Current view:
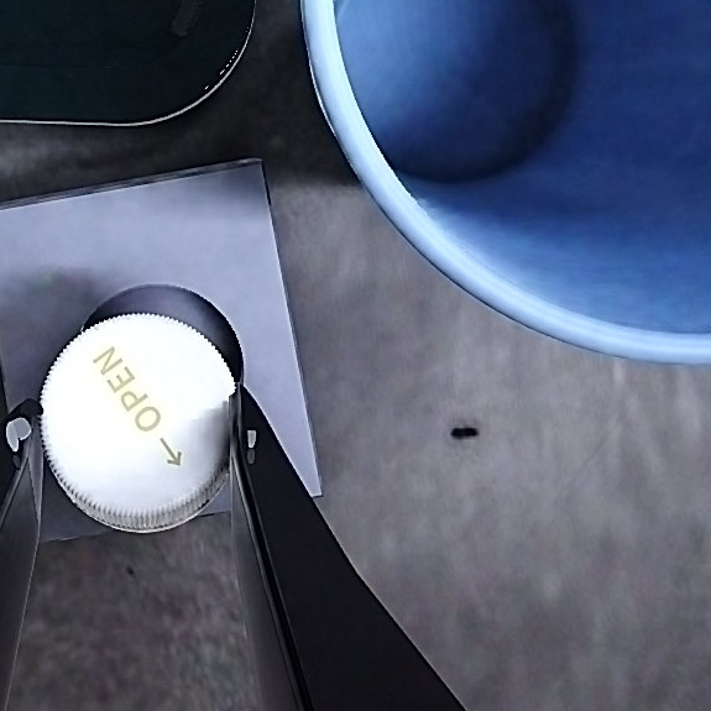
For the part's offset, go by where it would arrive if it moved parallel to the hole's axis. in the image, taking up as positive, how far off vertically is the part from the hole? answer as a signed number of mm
-5 mm

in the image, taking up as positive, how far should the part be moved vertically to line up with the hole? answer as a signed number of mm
+5 mm

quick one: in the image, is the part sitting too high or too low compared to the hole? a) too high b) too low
b

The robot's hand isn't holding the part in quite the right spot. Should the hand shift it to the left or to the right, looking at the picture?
It should shift it to the right.

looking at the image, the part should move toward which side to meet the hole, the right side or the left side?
the right side

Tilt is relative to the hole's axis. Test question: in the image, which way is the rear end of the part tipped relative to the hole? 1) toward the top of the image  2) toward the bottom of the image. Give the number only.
1

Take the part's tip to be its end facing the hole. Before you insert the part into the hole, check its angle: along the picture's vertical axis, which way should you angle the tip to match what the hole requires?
Up
